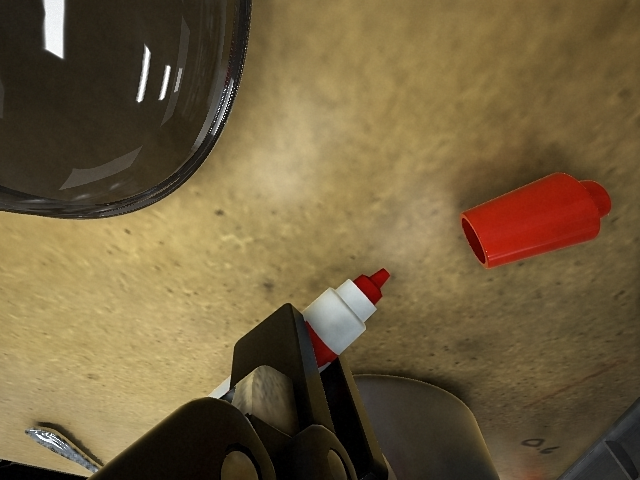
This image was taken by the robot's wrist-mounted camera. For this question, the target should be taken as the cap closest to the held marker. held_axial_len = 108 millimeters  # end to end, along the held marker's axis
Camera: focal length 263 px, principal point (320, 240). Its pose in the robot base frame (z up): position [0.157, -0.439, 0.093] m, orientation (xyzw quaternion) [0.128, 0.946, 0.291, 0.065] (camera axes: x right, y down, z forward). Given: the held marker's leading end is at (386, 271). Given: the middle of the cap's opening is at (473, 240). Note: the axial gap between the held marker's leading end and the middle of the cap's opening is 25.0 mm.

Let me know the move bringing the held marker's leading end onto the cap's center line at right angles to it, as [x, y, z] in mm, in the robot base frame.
[0.4, -1.8, 1.7]
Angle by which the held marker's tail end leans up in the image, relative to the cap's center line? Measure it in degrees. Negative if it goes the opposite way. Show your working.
Leading end at (386, 271)
20 mm back along its center line: (338, 316)
If it were straight, that would be at (328, 292)
The difference has a component of 24.7 px down in the image
At about 3.24 px/mm, that's 24.7 / 3.24 = 7.6 mm
Its tail end leans asin(7.6 / 20) = 22° that way, so its leading end points up in the image
Answer: -22
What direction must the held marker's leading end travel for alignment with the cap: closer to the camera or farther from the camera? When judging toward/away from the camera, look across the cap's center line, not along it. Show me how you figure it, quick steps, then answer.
Leading end at (386, 271), cap at (473, 240)
Gap along the axis ≈ 25.0 mm
Pushed straight in, it lands at (471, 242)
Its miss has a component of 1.8 px farther from the camera
Scale that way ≈ 0.72 px/mm
Offset = 1.8 / 0.72 = 2.5 mm
Answer: Closer
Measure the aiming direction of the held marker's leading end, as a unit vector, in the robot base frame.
[-0.84, -0.29, -0.46]
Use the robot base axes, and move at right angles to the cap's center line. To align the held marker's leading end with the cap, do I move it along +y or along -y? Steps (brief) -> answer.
Move down in the image ≈ -0.2 mm, along [-0.16, 0.73, 0.67]
Move farther from the camera ≈ -2.4 mm, along [-0.14, 0.65, -0.74]
y: -0.2 × 0.73 + -2.4 × 0.65 = -1.7 mm
Answer: -y
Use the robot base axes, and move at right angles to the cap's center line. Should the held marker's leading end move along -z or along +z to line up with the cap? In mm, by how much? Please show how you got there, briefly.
Move down in the image ≈ -0.2 mm, along [-0.16, 0.73, 0.67]
Move farther from the camera ≈ -2.4 mm, along [-0.14, 0.65, -0.74]
z: -0.2 × 0.67 + -2.4 × -0.74 = 1.6 mm
Answer: 1.6 mm +z
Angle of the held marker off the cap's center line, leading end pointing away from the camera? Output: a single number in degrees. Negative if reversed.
+17
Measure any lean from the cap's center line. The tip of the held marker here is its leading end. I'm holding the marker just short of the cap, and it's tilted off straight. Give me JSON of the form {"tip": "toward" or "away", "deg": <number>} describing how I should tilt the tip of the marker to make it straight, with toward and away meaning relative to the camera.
{"tip": "toward", "deg": 17}
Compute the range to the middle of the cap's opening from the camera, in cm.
8.3 cm
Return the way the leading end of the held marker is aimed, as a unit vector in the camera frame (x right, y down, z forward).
[0.75, -0.66, 0.06]
